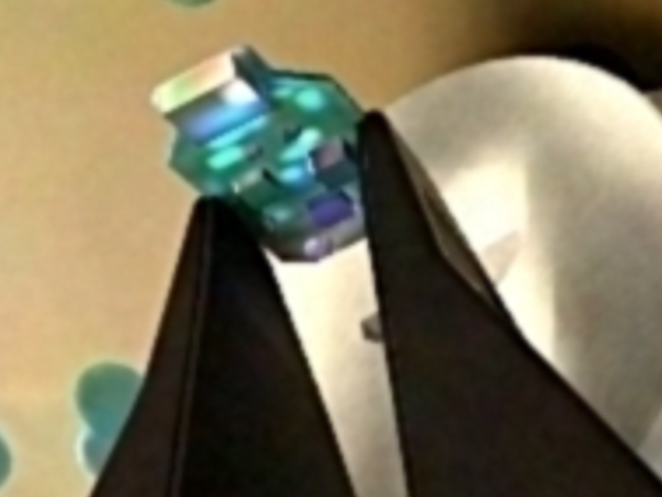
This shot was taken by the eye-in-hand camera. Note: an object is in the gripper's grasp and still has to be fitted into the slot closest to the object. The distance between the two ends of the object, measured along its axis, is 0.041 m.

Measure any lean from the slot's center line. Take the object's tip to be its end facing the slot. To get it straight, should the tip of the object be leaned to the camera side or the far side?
Lean it 12° to the camera side.

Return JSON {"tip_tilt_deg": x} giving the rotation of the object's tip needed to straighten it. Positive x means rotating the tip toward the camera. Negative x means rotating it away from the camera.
{"tip_tilt_deg": 12}
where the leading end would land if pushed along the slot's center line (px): (463, 308)
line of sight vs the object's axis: 36 degrees

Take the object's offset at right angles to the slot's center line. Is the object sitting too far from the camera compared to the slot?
No

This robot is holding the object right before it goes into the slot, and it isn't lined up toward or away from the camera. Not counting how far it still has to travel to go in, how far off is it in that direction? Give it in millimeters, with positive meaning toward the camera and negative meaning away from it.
+4 mm
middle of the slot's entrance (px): (443, 298)
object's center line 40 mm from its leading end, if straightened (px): (139, 66)
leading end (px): (367, 237)
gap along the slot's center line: 20 mm
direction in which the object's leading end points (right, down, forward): [0.49, 0.54, 0.69]
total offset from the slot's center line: 4 mm
